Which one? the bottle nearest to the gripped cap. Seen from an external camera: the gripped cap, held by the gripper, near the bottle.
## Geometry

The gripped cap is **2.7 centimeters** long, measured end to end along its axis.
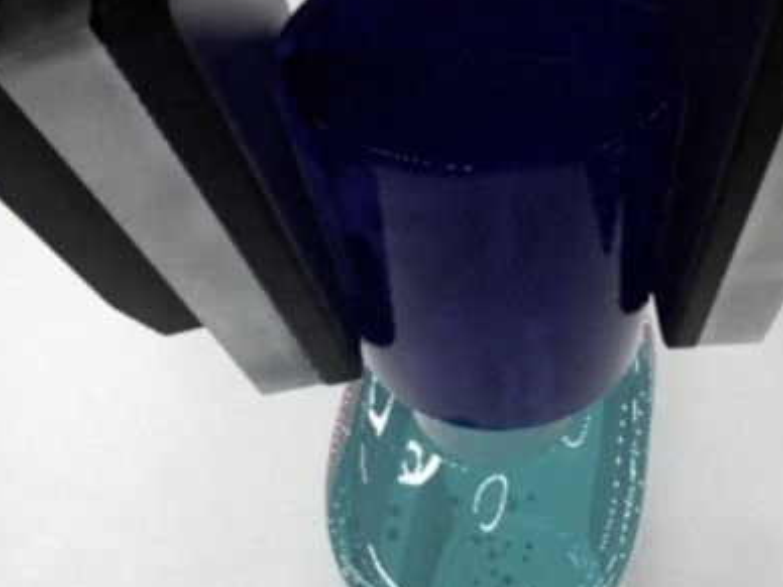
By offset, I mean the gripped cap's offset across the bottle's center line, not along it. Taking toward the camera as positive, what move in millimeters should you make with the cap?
-1.9 mm
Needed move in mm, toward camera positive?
-1.9 mm
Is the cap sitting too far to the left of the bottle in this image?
No
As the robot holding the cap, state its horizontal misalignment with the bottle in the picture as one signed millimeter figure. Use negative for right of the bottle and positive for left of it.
-0.8 mm
